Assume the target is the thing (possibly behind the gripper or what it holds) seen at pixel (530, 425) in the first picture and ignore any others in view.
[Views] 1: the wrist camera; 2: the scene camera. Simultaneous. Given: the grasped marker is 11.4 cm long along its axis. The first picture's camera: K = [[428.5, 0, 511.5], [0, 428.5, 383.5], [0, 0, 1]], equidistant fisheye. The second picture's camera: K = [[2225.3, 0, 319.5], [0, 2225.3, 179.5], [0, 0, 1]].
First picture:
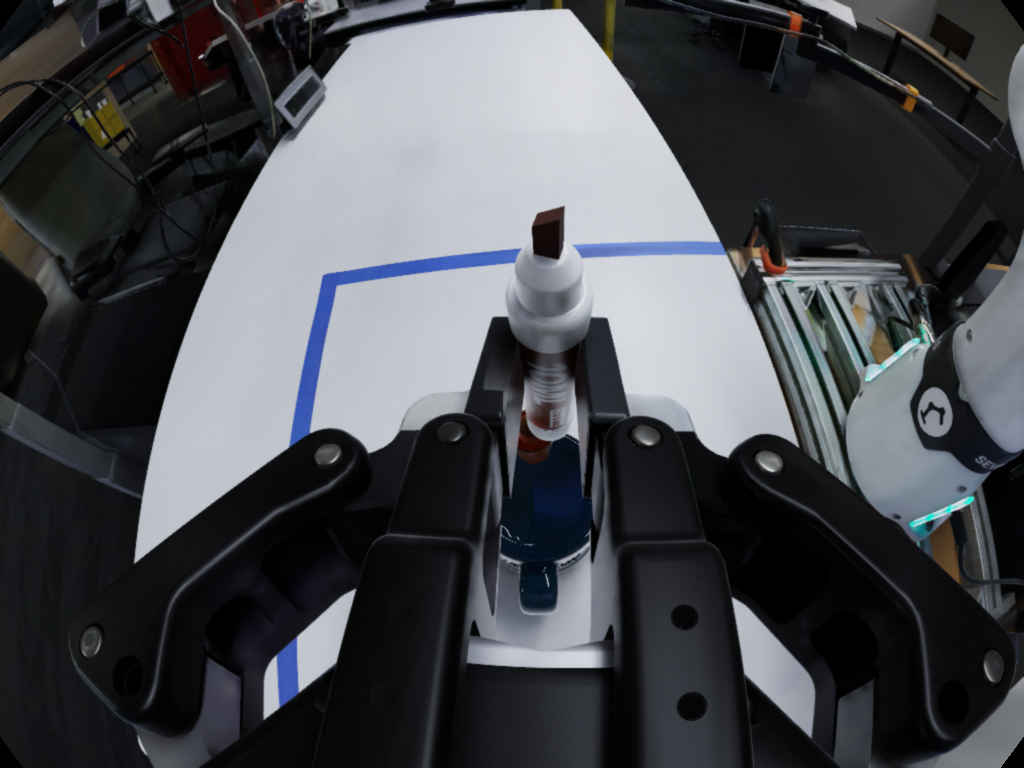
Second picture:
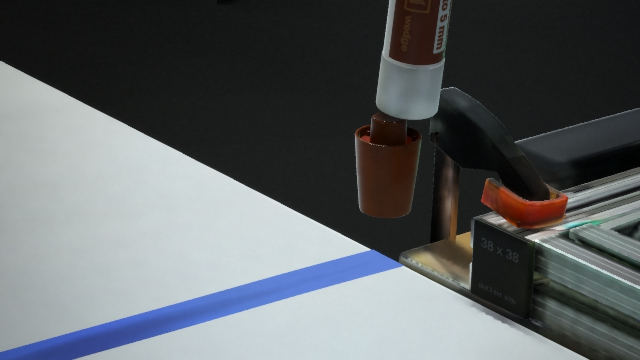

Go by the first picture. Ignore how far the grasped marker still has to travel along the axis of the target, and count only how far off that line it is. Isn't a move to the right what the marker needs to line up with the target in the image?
No
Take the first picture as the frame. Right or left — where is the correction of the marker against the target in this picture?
Left
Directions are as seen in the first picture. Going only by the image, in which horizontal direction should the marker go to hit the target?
Leftward
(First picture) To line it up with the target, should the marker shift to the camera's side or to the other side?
the camera's side
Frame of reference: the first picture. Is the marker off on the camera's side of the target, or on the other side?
the other side
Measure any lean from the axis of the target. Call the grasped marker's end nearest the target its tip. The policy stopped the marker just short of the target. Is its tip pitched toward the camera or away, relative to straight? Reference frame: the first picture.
Its tip is pitched away from the camera.
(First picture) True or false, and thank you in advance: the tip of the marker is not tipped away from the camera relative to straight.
False
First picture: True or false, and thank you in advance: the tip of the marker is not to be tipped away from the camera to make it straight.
True
